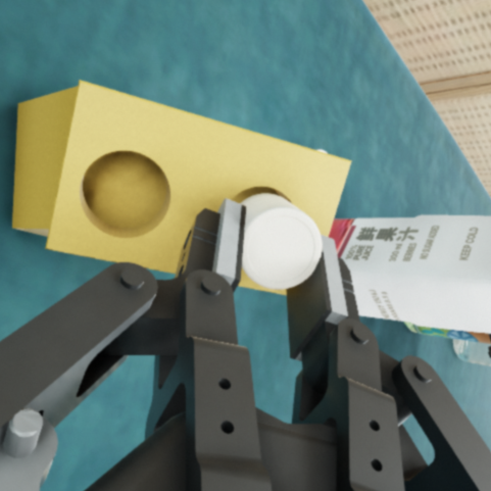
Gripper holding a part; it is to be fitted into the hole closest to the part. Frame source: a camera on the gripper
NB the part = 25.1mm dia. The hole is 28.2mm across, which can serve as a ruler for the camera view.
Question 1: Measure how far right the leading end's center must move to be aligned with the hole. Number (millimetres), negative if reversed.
0.0
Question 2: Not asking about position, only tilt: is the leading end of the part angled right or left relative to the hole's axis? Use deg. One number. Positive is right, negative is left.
4
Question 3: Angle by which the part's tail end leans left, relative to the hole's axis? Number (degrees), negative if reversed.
4
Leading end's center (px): x=264, y=230
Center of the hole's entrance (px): x=259, y=226
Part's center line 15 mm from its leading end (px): x=273, y=240
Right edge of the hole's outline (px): x=297, y=224
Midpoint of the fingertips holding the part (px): x=267, y=252
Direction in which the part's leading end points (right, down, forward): [-0.20, -0.27, 0.94]
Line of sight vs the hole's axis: 19 degrees
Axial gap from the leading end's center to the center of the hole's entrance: 6.2 mm
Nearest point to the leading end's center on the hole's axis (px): x=264, y=230
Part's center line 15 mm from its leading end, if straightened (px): x=277, y=240
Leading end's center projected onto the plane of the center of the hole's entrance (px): x=259, y=226
